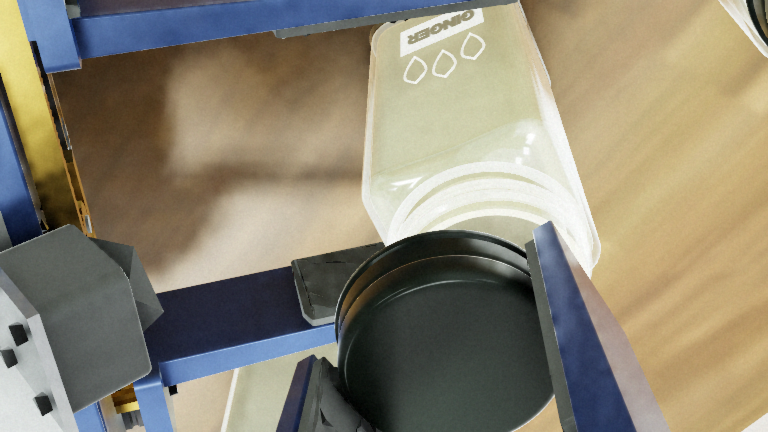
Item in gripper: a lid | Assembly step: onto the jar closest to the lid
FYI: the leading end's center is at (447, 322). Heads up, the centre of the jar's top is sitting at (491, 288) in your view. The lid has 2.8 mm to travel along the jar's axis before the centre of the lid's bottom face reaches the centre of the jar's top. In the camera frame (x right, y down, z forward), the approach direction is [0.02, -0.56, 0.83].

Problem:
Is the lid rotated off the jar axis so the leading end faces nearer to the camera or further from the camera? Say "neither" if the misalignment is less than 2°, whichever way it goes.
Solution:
neither
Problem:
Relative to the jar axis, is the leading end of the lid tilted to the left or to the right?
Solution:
Left
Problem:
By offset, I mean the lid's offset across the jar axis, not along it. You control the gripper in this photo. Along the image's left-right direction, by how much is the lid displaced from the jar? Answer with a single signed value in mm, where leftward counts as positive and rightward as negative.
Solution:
+8.7 mm
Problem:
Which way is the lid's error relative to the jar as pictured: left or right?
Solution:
Left
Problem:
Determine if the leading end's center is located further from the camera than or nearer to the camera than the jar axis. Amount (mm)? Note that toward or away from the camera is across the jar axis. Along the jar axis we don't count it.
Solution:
4.7 mm further
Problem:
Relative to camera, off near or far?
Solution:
Far
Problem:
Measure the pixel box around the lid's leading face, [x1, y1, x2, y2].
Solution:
[334, 227, 559, 404]
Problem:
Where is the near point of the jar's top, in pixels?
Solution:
(485, 206)
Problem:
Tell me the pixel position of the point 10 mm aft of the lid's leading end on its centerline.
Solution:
(452, 358)
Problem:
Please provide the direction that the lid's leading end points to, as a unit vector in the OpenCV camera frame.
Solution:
[-0.02, -0.53, 0.85]
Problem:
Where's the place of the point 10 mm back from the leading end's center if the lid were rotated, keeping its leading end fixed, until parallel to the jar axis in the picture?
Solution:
(449, 359)
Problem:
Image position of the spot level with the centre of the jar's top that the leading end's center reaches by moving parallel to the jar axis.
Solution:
(446, 312)
